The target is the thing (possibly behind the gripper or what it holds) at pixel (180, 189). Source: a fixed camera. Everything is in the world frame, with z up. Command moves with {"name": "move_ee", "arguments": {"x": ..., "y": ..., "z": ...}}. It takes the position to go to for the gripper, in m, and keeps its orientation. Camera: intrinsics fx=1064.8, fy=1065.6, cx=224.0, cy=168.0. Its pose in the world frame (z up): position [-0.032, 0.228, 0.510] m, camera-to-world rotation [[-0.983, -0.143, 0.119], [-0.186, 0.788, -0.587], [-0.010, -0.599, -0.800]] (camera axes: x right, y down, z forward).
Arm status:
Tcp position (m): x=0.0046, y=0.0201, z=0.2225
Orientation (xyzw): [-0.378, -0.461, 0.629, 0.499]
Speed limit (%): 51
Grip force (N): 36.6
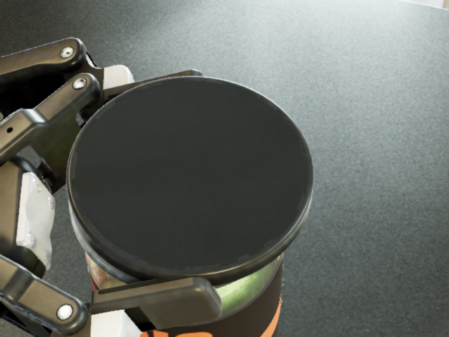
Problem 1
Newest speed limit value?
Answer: 51%
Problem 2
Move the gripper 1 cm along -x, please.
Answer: {"name": "move_ee", "arguments": {"x": -0.0054, "y": 0.0201, "z": 0.2225}}
